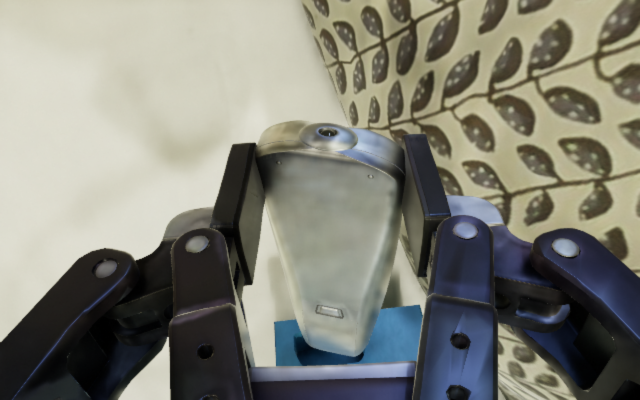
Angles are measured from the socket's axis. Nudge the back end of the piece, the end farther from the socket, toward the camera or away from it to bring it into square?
Away from it
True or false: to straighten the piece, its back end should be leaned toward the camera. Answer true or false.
false
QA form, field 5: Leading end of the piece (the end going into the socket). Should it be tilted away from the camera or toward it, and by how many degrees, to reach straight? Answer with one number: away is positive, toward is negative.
-6°
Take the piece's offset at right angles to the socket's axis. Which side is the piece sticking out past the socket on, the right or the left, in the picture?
right
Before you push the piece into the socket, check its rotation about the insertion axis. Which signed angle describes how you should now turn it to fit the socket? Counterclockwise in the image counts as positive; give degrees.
+20°
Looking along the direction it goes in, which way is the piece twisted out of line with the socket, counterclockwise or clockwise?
It's twisted 20° clockwise out of line.
